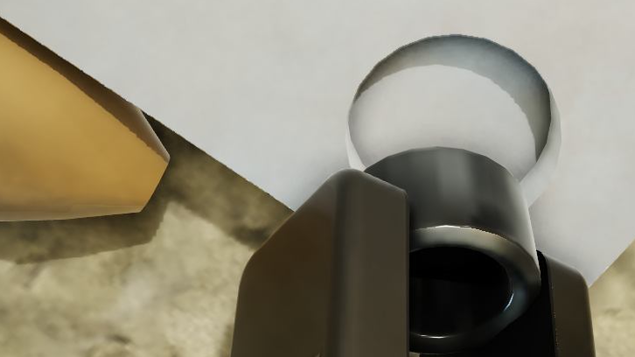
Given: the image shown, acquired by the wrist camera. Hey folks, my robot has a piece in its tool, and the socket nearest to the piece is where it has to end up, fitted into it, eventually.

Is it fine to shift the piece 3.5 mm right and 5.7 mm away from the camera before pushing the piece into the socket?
Not yet. That move goes the wrong way. Tilt the piece's rear end 20° towards the camera, pivoting on its leading end. Shift the piece 3.5 mm right and 5.7 mm towards the camera. Then slide it straight in.
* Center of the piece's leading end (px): (434, 212)
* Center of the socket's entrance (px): (454, 139)
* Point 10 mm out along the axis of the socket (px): (462, 176)
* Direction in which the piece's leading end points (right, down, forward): [-0.10, -0.68, 0.73]
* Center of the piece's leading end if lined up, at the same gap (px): (458, 158)
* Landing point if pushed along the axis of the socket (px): (431, 190)
